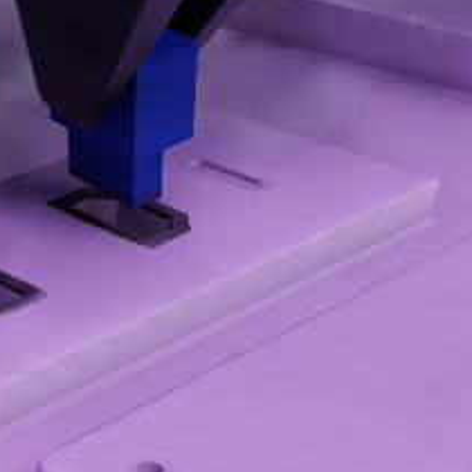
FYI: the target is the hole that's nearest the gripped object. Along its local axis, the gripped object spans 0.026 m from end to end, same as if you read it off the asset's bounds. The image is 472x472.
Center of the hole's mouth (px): (124, 212)
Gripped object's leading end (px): (118, 182)
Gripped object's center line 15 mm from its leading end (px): (119, 100)
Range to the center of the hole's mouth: 22.6 cm
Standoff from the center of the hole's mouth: 6.4 mm
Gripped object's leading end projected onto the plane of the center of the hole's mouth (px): (114, 218)

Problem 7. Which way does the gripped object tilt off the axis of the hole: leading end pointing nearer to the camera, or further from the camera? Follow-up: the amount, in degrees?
Further, 7°

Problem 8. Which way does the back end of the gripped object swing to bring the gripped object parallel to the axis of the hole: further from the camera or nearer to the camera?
Further
